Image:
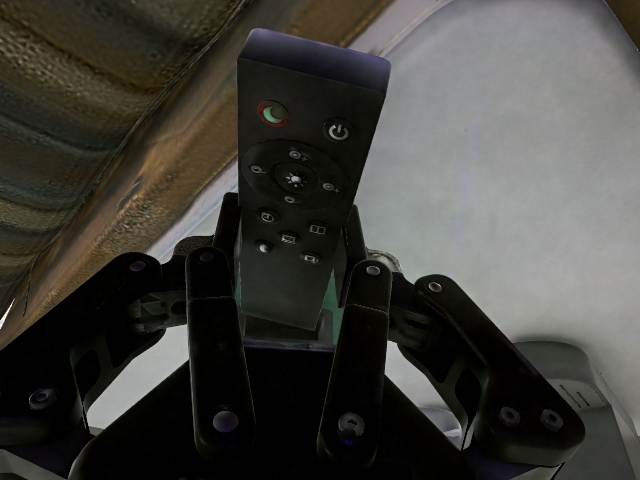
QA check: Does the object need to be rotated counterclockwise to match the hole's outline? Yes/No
Yes

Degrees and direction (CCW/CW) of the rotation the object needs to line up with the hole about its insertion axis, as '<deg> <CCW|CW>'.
11.1 CCW

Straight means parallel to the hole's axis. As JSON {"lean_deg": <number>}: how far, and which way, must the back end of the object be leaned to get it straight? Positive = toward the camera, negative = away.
{"lean_deg": -3.0}

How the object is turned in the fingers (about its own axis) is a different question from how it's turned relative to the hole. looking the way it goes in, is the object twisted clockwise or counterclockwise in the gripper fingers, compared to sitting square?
clockwise

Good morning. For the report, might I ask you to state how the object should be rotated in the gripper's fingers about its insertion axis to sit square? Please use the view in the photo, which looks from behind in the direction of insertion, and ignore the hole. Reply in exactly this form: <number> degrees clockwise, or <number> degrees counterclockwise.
11.0 degrees counterclockwise

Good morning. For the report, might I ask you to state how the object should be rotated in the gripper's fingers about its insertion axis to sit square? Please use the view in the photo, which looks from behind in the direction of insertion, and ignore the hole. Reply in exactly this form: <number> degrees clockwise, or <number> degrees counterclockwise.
11.0 degrees counterclockwise

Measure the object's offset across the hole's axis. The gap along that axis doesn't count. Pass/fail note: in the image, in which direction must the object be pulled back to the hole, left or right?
Right

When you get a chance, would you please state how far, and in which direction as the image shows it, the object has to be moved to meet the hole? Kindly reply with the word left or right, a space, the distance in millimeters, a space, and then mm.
right 3 mm

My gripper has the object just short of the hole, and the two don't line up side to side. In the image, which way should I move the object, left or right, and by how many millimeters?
Right, 3 mm

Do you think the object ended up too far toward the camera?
No
